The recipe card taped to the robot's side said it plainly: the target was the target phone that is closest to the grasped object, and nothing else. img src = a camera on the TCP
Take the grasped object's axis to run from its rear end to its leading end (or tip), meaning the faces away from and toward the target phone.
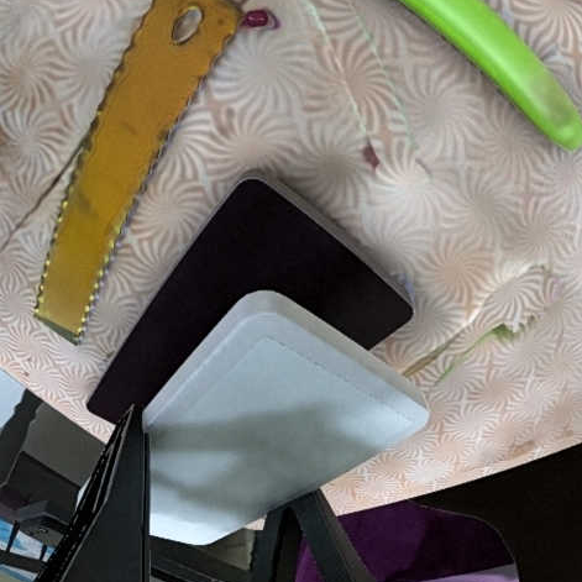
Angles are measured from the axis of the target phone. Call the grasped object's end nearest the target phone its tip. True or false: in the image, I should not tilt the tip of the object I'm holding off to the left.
True
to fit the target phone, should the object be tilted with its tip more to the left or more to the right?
right
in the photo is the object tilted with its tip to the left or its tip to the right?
left
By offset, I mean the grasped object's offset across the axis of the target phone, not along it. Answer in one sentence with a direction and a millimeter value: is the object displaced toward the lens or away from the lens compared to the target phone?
It is displaced 10.8 mm toward the lens.
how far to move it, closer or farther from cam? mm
farther, 10.8 mm
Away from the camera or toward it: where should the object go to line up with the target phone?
Away from it
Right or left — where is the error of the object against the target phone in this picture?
Right
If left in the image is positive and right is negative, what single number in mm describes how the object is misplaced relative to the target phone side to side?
-7.2 mm
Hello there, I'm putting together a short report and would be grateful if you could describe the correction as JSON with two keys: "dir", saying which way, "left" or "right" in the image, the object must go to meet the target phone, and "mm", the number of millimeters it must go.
{"dir": "left", "mm": 7.2}
